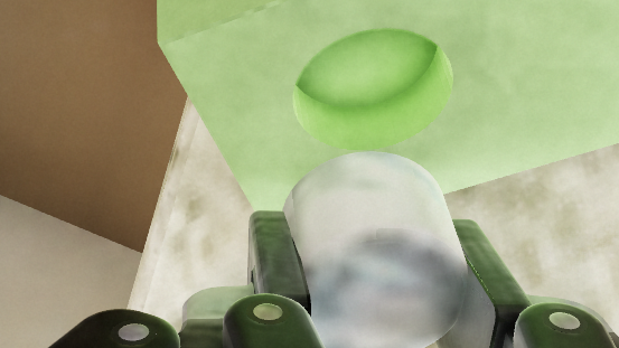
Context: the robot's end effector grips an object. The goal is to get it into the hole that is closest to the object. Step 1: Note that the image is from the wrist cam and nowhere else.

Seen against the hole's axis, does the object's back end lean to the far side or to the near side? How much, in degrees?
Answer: 12° to the near side
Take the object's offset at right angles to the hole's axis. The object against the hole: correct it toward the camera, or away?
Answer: toward the camera
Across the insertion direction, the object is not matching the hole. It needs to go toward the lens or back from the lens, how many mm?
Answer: Toward the lens, 4.5 mm.
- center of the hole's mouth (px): (372, 93)
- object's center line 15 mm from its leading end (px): (374, 273)
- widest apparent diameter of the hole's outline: 163 px
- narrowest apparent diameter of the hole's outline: 118 px
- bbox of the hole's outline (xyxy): [292, 28, 452, 149]
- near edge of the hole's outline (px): (359, 31)
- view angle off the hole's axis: 43°
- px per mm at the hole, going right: 5.0
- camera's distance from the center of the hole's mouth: 18.5 cm
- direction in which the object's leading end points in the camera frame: [-0.02, -0.59, 0.81]
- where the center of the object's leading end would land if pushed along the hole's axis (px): (340, 117)
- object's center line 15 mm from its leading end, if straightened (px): (376, 284)
